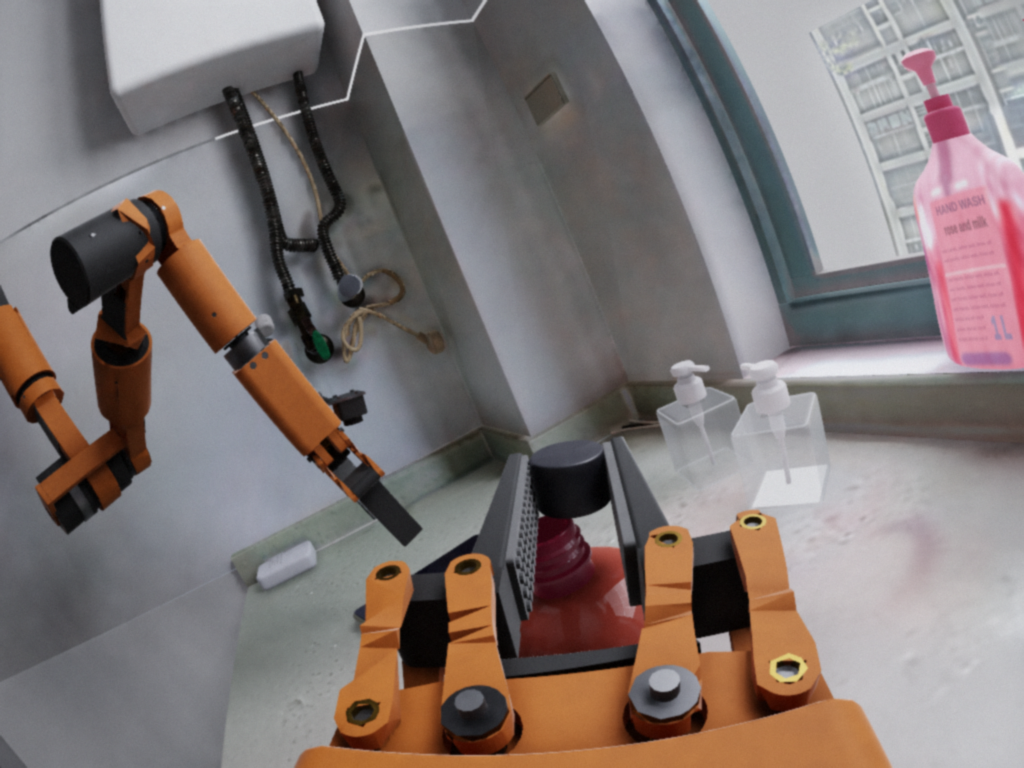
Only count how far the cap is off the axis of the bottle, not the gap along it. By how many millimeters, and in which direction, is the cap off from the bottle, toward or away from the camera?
4.3 mm away from the camera
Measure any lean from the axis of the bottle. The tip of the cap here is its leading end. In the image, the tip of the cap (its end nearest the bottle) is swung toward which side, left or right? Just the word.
left
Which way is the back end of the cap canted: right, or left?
It's canted right.
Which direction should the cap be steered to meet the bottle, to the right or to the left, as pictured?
It should be steered to the left.
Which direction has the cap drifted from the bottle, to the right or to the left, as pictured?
It has drifted to the right.
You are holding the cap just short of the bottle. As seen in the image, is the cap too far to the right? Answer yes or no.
Yes
